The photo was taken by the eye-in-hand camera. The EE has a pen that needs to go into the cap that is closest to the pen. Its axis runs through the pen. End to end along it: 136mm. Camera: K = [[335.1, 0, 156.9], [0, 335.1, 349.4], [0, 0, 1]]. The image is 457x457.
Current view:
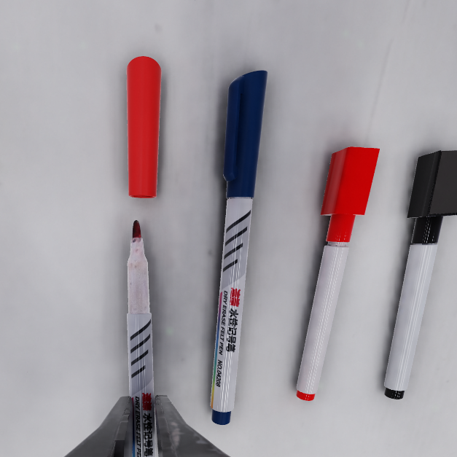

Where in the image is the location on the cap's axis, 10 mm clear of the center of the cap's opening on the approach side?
(142, 224)
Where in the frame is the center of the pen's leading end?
(136, 220)
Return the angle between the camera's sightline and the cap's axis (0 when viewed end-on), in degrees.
85°
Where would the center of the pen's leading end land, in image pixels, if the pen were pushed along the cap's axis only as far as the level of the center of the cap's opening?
(136, 196)
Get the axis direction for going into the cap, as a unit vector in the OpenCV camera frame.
[0.03, -0.94, -0.33]
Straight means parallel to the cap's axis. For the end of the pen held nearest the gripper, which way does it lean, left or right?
right
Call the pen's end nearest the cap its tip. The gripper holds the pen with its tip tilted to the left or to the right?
The tip is tilted to the left.
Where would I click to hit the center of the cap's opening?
(142, 196)
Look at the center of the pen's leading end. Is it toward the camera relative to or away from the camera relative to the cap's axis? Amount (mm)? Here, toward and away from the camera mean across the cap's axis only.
Can't tell exactly from this view: probably between 6.0 mm toward and 11.0 mm away. I'd look again from closer, or from another side.
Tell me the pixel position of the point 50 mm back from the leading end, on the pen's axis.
(140, 346)
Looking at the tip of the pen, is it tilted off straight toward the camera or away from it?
Away
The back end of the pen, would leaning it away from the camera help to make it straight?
Yes
